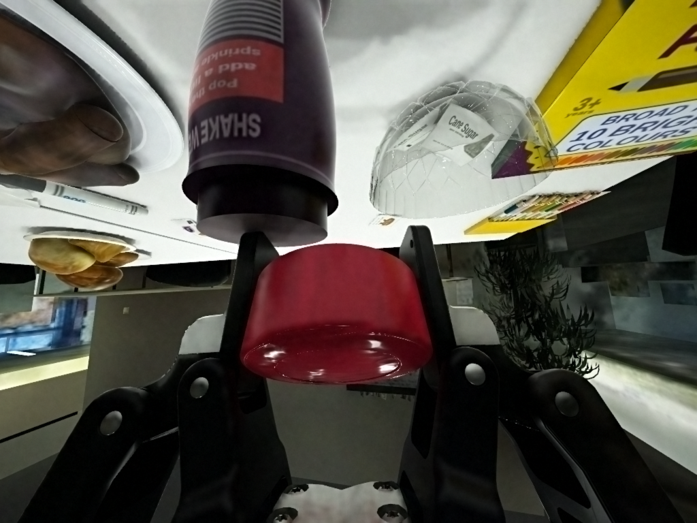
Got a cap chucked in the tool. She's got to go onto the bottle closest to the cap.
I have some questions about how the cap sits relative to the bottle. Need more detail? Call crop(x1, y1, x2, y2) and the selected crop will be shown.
crop(180, 60, 610, 490)
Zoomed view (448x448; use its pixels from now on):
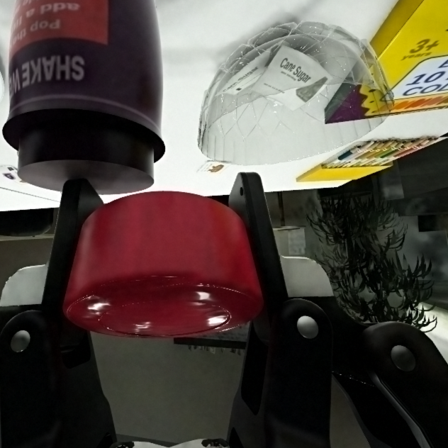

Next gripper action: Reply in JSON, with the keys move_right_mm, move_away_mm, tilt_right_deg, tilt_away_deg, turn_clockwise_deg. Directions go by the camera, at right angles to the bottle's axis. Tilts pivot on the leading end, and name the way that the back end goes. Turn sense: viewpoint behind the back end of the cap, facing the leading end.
{"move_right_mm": -23.1, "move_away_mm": 8.2, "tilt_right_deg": 5, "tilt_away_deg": 30, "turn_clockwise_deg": 0}

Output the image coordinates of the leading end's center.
(164, 245)

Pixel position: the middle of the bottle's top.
(91, 181)

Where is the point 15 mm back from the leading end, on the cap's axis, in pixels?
(165, 293)

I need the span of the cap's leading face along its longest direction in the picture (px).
165

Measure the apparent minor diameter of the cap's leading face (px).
88

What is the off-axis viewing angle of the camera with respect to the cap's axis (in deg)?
59

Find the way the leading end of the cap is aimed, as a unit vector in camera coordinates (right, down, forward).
[-0.04, -0.78, 0.63]

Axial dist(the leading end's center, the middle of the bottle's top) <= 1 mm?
no

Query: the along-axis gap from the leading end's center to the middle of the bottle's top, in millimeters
22

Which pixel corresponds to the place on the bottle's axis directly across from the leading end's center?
(90, 247)

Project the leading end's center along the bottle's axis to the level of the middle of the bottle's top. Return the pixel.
(163, 176)
